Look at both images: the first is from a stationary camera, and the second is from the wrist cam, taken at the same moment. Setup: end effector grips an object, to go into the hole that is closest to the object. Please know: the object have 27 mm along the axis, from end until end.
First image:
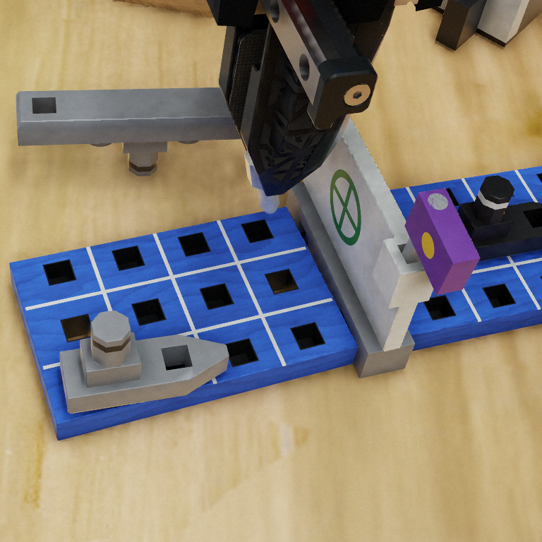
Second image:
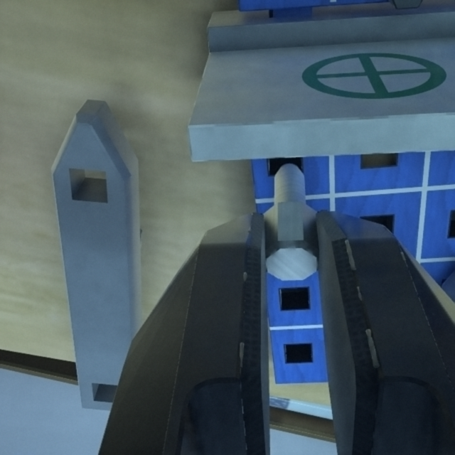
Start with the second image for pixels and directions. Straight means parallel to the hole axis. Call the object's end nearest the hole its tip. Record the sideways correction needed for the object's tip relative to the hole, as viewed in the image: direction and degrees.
Left, 2°
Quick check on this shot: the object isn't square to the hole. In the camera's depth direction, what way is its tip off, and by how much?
Toward the camera, 12°
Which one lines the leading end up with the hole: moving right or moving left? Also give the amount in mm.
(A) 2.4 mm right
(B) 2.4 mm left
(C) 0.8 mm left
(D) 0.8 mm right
C
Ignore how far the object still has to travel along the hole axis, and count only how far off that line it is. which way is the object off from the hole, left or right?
right
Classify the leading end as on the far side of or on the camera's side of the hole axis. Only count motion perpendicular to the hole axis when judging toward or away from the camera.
Camera's side
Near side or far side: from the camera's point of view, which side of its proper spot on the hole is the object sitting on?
Near side
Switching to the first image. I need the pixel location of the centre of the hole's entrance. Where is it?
(257, 231)
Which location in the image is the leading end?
(270, 209)
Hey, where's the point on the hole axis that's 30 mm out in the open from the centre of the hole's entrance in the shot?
(269, 167)
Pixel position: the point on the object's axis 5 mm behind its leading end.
(269, 199)
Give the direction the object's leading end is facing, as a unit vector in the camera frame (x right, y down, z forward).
[0.07, 0.59, 0.80]
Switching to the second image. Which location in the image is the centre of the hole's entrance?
(284, 159)
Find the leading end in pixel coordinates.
(289, 170)
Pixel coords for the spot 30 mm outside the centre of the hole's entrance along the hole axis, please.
(289, 230)
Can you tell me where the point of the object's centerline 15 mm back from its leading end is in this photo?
(290, 218)
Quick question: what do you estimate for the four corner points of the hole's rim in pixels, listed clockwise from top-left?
(266, 145), (300, 142), (302, 172), (269, 175)
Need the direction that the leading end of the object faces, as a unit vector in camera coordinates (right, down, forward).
[0.06, -0.72, 0.70]
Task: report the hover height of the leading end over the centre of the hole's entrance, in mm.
10.8
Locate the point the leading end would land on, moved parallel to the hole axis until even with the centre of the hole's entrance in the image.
(287, 148)
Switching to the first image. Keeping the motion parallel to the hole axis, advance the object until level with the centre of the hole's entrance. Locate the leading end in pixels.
(265, 231)
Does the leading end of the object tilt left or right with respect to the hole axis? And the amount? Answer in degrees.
11° right
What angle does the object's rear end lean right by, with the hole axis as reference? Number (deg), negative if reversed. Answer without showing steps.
-11
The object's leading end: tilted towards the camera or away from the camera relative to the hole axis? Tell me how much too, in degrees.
4° away
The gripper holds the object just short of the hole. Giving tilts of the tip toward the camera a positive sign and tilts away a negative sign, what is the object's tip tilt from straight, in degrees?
-4°
